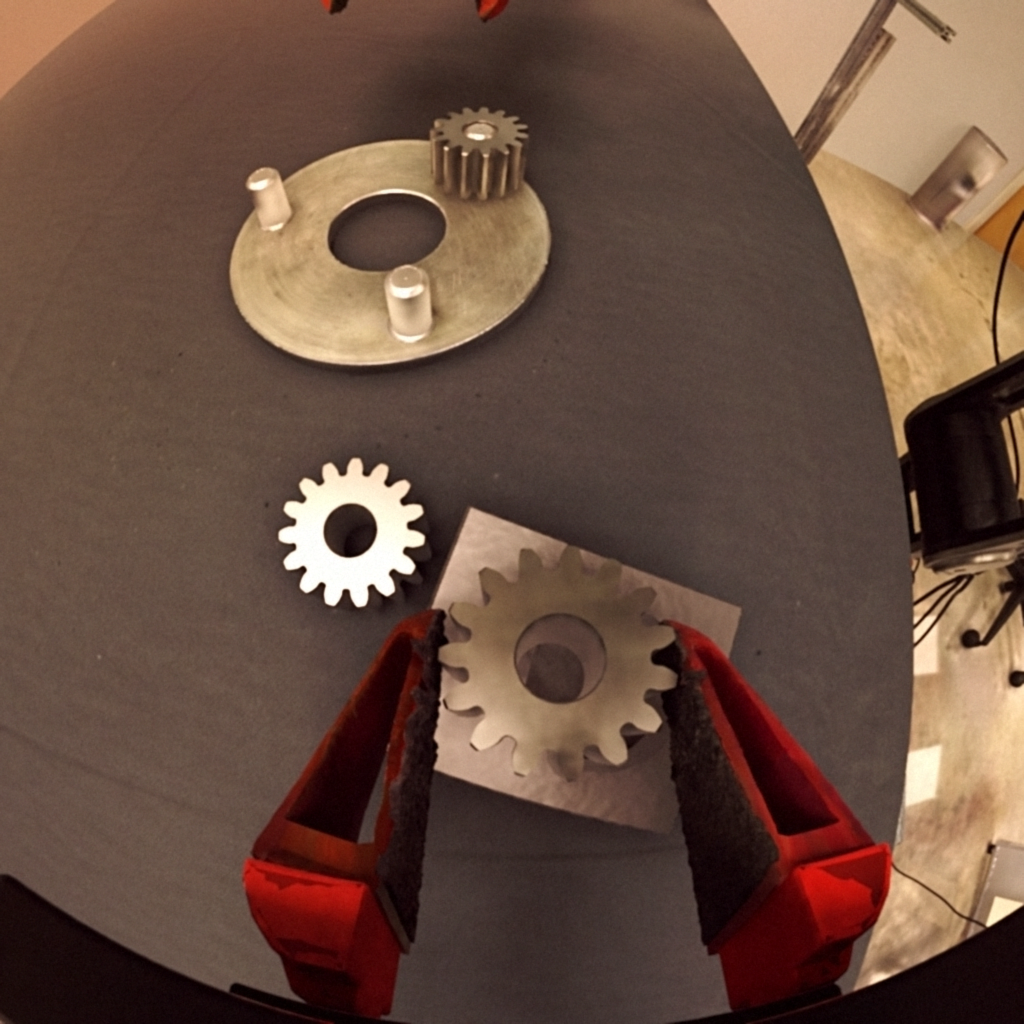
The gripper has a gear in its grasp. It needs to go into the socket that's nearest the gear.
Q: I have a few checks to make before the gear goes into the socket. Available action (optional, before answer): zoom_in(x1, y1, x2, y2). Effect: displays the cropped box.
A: zoom_in(280, 370, 790, 880)
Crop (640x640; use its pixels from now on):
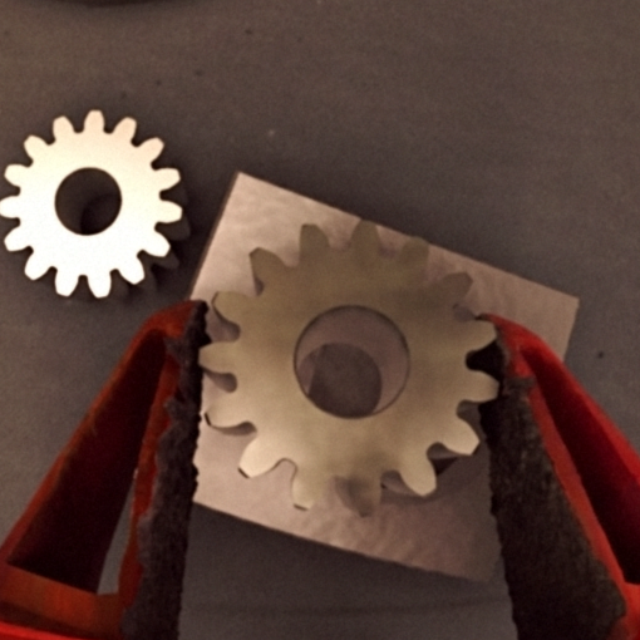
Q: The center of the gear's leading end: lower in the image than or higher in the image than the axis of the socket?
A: Higher
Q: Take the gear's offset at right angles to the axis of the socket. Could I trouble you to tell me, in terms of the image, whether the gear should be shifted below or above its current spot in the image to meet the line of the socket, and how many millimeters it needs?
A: Below, 5 mm
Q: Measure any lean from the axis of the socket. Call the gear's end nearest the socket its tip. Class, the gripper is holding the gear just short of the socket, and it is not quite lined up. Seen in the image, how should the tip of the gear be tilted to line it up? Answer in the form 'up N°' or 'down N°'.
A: up 11°
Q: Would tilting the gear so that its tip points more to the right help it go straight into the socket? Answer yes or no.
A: no
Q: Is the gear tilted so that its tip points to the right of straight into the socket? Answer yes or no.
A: yes
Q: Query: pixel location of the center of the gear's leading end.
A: (338, 385)
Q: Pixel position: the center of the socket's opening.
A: (415, 401)
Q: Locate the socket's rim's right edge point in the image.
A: (514, 393)
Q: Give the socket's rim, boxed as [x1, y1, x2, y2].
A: [309, 294, 513, 503]
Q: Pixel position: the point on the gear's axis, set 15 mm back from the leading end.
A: (345, 372)
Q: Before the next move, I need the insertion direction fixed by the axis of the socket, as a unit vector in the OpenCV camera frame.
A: [-0.09, 0.25, 0.96]
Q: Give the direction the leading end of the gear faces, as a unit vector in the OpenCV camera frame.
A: [-0.01, 0.44, 0.90]
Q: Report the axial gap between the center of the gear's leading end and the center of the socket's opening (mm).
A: 14
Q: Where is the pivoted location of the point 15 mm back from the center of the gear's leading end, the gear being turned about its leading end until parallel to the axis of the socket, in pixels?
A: (354, 392)
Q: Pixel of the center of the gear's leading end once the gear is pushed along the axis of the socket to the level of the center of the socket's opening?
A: (326, 380)
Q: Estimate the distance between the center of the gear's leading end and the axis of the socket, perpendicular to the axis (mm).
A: 19
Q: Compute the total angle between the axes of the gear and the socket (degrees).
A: 13
